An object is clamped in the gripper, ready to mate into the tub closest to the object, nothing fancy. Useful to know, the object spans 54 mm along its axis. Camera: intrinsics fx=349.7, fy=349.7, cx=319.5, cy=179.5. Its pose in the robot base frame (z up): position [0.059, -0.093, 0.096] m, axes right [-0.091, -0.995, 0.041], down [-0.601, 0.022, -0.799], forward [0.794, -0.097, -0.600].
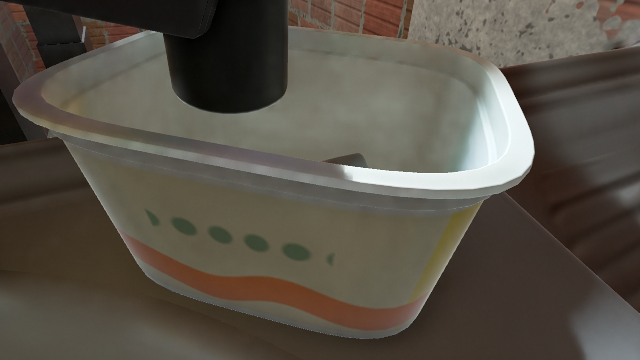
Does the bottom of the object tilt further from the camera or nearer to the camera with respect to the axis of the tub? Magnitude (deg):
further, 5°

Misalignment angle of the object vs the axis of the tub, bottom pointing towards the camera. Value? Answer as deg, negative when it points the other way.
-5

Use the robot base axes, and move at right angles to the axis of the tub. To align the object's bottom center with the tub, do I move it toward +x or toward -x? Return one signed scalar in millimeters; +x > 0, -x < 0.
21.0

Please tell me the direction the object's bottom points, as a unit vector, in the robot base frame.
[0.09, 0.05, -0.99]

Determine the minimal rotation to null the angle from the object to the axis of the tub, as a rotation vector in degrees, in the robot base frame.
[-3, 5, 0]

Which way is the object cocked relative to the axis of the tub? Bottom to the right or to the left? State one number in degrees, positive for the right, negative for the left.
-2

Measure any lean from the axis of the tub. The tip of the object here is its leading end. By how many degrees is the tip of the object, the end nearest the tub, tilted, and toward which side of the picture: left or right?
2° to the left

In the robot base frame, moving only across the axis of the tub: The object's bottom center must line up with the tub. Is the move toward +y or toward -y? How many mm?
-y, 12.8 mm

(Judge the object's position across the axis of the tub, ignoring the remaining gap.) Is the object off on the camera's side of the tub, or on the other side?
the camera's side

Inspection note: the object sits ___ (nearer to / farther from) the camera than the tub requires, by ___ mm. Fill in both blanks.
Nearer to, 20.3 mm

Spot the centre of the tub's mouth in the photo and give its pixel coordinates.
(289, 69)

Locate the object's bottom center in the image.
(231, 86)

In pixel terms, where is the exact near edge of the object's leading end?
(228, 116)

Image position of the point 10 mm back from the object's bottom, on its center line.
(228, 39)

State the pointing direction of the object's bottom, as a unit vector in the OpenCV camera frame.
[-0.10, 0.74, 0.67]

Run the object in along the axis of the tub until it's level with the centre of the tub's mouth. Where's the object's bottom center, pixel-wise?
(233, 102)

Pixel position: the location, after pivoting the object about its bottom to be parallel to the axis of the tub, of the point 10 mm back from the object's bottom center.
(226, 37)
